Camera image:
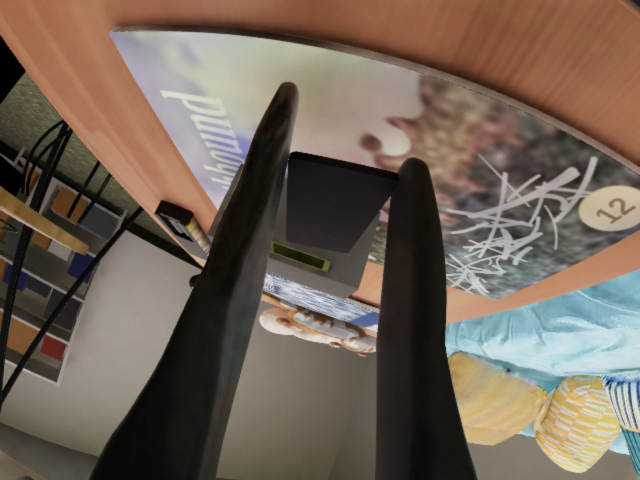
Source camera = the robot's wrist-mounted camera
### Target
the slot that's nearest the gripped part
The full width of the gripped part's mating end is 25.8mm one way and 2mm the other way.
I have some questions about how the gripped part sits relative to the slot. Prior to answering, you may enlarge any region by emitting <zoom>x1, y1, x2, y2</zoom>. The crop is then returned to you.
<zoom>190, 80, 430, 320</zoom>
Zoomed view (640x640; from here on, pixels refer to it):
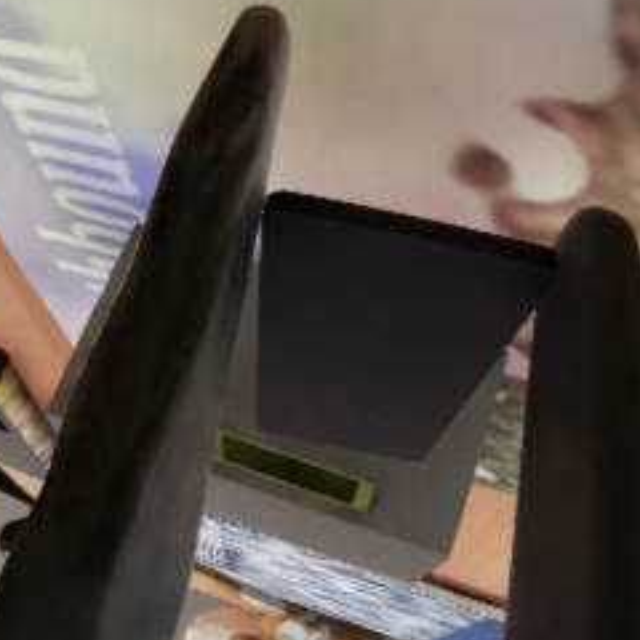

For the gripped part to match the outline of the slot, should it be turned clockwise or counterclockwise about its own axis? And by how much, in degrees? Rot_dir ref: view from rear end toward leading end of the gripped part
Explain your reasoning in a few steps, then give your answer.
Across its leading end, its midline runs from [258, 426] to [421, 456]
Matched to the slot, that would run from [262, 414] to [418, 469]
So it's rolled about 9° counterclockwise
Answer: Clockwise, 9 deg

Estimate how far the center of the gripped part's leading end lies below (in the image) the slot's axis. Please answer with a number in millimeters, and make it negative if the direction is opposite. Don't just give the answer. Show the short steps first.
Leading end at [340, 441], slot at [286, 469]
Gap along the axis ≈ 39.0 mm
Pushed straight in, it lands at [319, 499]
Its miss has a component of 29.1 px toward the bottom of the picture
Scale that way ≈ 4.96 px/mm
Offset = 29.1 / 4.96 = 5.9 mm
Answer: 5.9

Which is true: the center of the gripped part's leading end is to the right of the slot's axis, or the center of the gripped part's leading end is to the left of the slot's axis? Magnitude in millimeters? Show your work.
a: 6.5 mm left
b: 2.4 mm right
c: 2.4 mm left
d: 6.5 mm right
Leading end at [340, 441], slot at [286, 469]
Gap along the axis ≈ 39.0 mm
Pushed straight in, it lands at [319, 499]
Its miss has a component of 32.9 px right
Scale that way ≈ 5.1 px/mm
Offset = 32.9 / 5.1 = 6.5 mm
Answer: d

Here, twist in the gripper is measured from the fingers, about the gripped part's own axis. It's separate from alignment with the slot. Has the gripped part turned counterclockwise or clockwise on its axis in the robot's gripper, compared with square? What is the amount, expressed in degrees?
0 deg
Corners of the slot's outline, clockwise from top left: [222, 433], [359, 481], [351, 505], [213, 456]
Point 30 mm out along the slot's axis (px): [295, 421]
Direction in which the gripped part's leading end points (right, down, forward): [-0.10, 0.28, 0.95]
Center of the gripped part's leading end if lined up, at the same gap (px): [299, 403]
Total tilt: 2 deg
